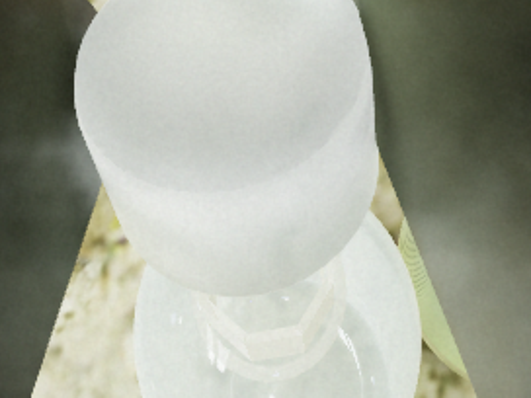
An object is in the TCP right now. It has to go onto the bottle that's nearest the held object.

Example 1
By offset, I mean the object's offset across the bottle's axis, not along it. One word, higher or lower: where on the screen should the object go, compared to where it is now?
higher
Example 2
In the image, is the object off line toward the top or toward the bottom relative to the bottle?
Toward the bottom
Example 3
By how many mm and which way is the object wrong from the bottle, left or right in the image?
1.1 mm right
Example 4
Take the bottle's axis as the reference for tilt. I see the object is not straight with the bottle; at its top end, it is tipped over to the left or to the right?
It is tipped to the left.
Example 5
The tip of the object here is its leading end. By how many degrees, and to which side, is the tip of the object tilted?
3.1° to the right
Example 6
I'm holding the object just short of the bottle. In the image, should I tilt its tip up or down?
Up
